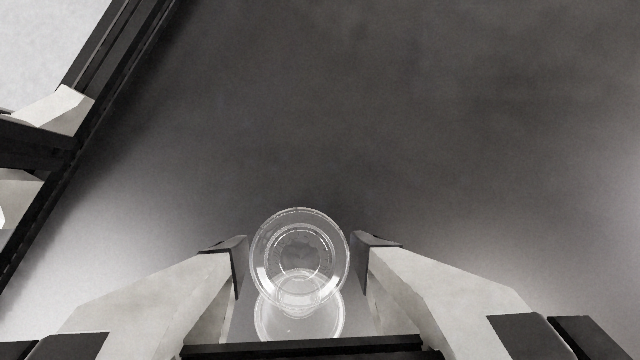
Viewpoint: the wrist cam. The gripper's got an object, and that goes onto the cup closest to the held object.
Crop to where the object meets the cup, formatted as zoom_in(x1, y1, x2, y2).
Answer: zoom_in(140, 80, 420, 360)
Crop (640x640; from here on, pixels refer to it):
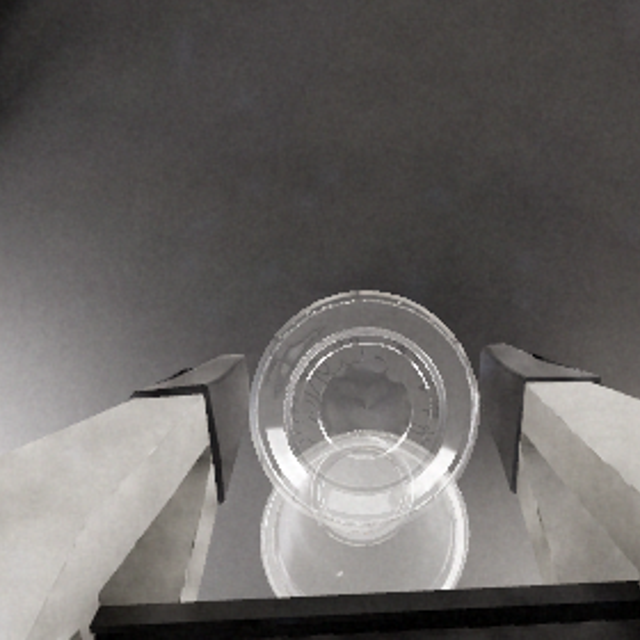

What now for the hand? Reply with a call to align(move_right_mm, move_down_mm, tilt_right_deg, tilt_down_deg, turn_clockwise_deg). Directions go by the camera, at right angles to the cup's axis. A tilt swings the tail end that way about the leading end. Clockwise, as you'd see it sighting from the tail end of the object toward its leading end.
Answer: align(0.3, 27.9, 1, 8, 0)
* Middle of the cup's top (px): [365, 537]
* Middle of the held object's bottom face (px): [365, 407]
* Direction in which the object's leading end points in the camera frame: [-0.06, 0.18, 0.98]
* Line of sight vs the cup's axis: 19°
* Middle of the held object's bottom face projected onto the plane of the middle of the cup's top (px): [364, 403]
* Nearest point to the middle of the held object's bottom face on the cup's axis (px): [366, 545]
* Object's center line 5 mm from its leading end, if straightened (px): [365, 412]
